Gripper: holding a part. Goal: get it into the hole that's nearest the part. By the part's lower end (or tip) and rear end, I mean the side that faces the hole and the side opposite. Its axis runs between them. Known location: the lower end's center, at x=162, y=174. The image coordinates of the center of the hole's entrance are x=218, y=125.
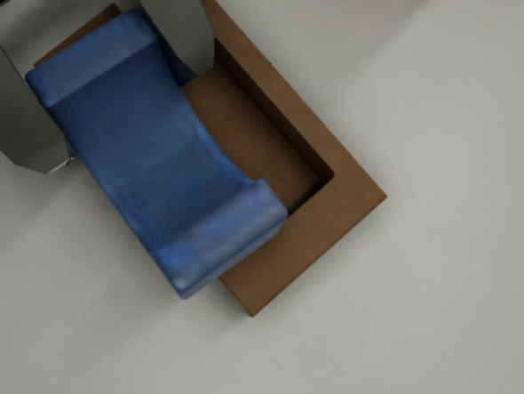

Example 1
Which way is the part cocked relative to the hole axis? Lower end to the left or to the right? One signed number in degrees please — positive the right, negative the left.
0
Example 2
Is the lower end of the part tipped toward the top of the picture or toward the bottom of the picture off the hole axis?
down
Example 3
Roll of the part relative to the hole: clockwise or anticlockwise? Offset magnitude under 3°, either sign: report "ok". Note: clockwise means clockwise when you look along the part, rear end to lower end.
clockwise
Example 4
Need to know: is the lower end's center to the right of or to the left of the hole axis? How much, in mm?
14.3 mm left
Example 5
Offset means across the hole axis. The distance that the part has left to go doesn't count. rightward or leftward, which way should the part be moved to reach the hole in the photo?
rightward
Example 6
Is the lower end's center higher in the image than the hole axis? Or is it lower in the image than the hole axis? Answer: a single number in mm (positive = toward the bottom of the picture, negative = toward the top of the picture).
14.0
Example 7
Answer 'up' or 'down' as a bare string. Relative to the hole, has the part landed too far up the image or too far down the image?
down
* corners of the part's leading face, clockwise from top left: x=46, y=113, x=142, y=52, x=277, y=234, x=183, y=302
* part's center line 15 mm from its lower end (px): x=159, y=159
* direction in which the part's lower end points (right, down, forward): [-0.11, 0.18, 0.98]
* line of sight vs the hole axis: 14°
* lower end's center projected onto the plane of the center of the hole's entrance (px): x=163, y=176
